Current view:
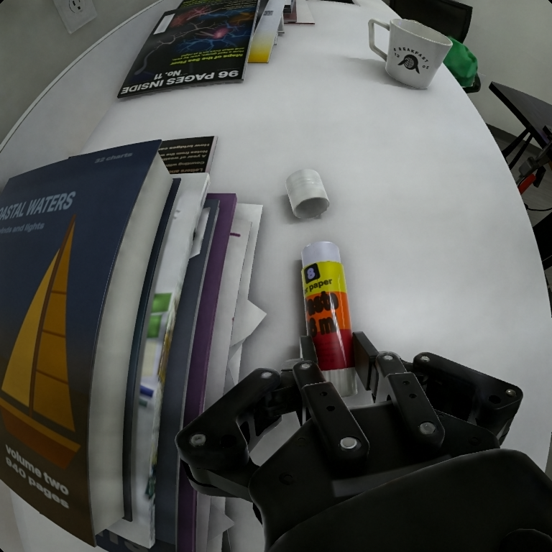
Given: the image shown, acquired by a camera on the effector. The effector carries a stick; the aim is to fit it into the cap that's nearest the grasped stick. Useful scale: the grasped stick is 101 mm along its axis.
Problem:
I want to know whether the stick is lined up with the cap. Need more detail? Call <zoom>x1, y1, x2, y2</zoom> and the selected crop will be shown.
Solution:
<zoom>220, 120, 510, 410</zoom>
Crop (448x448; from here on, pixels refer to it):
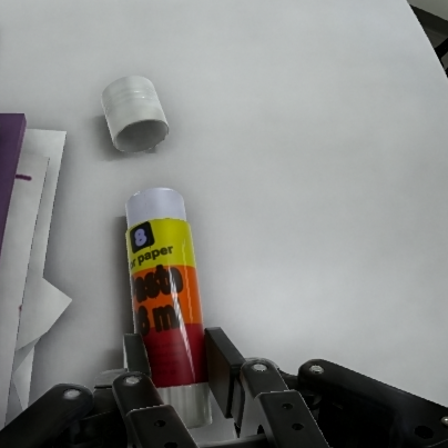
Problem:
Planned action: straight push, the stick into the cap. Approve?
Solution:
No. Tilt the stick's tail end 8° right, pivoting on its leading end. Shift the stick 3.1 mm right. Then push it straight in.
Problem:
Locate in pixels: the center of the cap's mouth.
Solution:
[141, 136]
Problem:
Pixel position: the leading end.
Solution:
[153, 198]
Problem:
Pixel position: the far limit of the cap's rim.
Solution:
[145, 149]
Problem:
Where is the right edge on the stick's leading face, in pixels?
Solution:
[179, 194]
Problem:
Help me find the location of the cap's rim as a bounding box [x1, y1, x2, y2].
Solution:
[115, 120, 167, 151]
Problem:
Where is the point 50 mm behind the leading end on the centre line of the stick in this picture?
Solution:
[166, 305]
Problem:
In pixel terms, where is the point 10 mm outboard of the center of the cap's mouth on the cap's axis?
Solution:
[146, 153]
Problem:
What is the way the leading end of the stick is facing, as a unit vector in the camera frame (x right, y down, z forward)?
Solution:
[-0.06, -0.94, 0.33]
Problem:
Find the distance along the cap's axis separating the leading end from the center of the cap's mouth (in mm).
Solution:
34.0 mm
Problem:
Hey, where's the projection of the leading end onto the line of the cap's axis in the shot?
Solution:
[160, 196]
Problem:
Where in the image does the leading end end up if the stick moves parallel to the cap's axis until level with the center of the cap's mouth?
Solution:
[135, 138]
